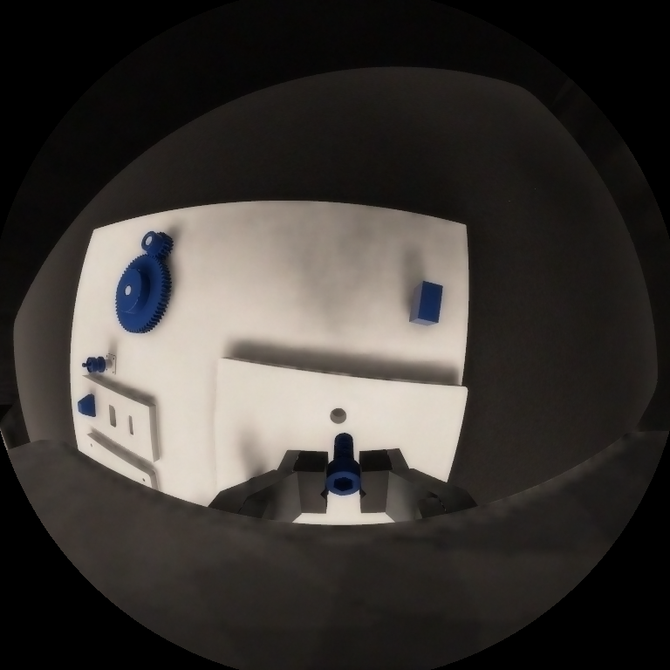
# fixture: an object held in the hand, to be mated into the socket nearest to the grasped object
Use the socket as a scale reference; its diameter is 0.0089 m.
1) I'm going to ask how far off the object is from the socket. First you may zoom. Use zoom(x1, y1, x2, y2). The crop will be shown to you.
zoom(300, 370, 410, 480)
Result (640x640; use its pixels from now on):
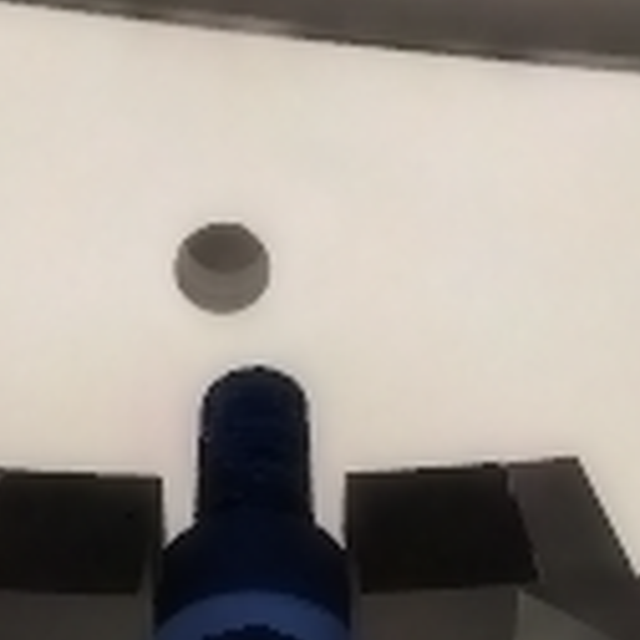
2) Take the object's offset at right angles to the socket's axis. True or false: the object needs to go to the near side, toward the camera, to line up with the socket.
True
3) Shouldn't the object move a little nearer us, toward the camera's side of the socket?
Yes
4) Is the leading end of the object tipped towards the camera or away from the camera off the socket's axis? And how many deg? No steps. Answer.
towards, 13 deg
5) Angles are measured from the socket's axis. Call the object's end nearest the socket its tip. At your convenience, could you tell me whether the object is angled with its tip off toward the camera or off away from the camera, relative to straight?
Toward
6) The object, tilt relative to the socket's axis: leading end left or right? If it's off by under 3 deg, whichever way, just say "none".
none
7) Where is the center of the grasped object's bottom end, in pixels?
(254, 405)
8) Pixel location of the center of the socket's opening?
(222, 268)
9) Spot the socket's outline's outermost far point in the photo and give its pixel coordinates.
(220, 313)
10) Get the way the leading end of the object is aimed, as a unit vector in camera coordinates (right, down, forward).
[0.03, -0.17, 0.99]
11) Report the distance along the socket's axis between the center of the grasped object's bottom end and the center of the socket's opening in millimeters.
29 mm
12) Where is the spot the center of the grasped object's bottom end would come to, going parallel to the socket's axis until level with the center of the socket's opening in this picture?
(255, 294)
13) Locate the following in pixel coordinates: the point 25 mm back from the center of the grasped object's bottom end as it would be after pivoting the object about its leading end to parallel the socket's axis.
(253, 557)
